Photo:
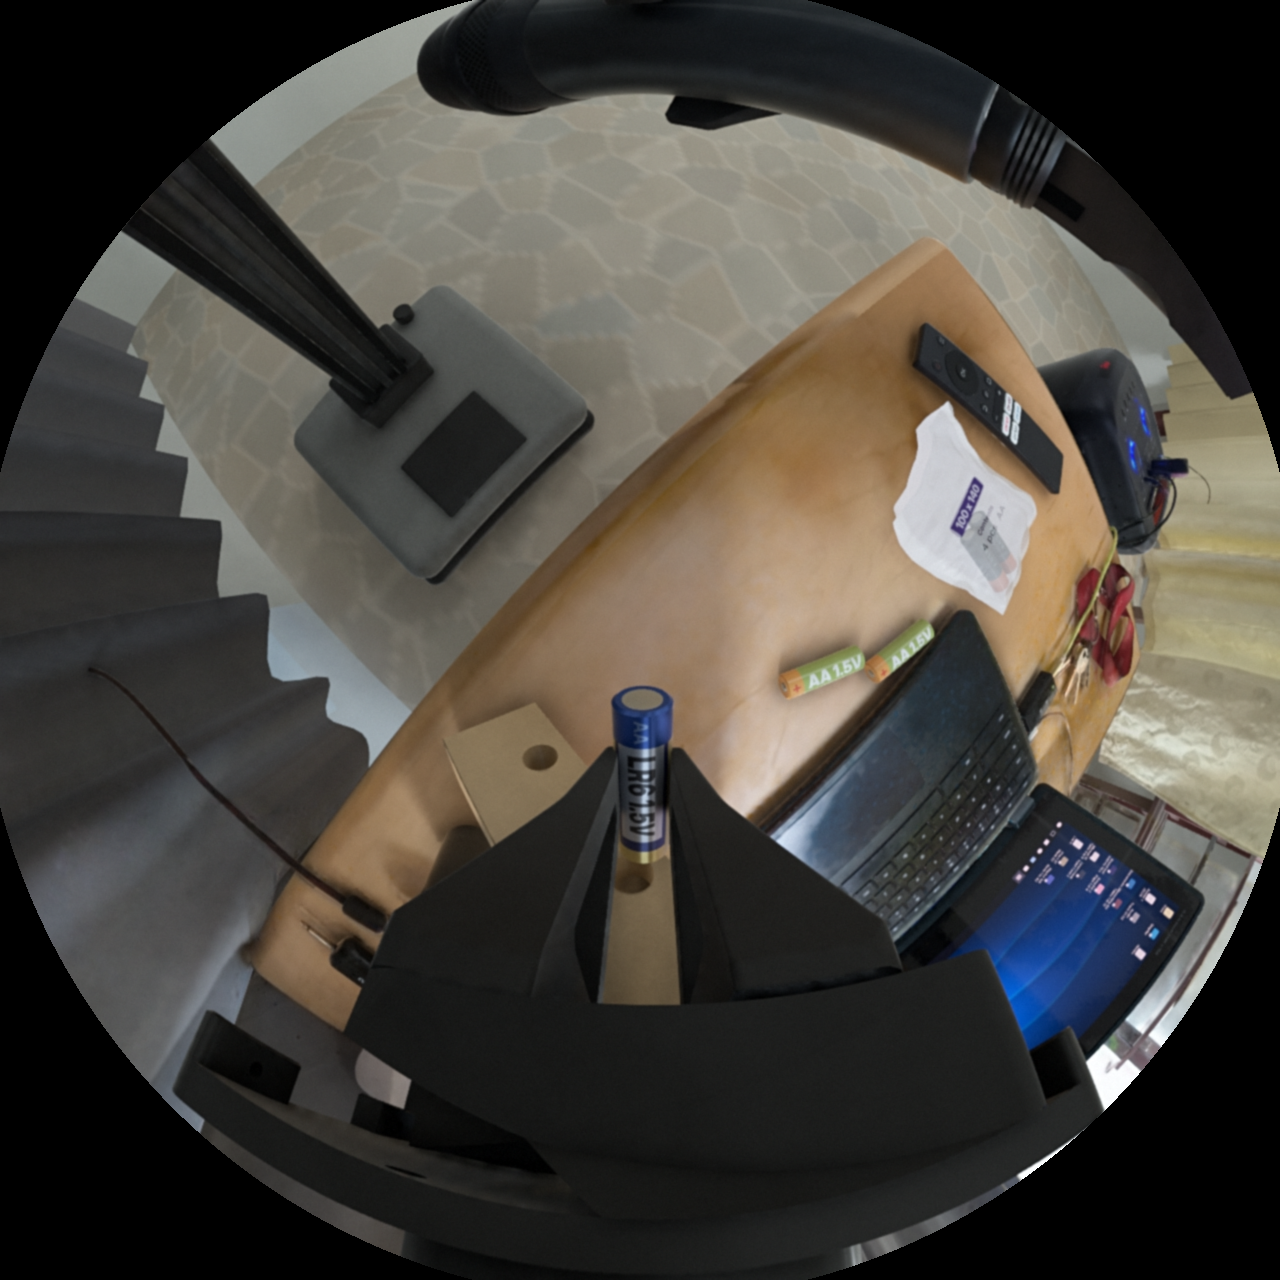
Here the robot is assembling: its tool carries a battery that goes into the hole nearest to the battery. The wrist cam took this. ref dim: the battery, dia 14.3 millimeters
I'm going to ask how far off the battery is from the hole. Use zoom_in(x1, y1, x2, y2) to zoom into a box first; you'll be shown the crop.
zoom_in(460, 690, 750, 980)
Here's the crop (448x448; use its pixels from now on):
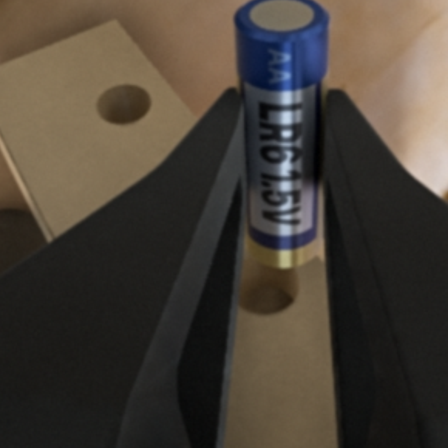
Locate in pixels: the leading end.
[283, 243]
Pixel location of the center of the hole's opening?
[264, 284]
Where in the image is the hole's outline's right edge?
[300, 283]
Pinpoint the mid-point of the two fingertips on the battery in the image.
[285, 116]
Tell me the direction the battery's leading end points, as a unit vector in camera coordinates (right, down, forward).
[0.01, 0.93, 0.38]
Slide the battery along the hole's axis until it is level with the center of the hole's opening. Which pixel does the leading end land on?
[283, 292]
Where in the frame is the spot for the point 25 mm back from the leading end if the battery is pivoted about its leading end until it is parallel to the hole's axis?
[283, 162]
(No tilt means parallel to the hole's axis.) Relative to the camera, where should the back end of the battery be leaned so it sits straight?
Toward the camera
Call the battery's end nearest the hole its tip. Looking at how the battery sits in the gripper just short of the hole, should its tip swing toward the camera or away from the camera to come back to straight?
Its tip should swing 10° away from the camera.
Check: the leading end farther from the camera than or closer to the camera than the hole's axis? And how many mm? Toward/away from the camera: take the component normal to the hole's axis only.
2.1 mm closer
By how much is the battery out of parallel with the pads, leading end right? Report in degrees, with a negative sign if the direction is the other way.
0
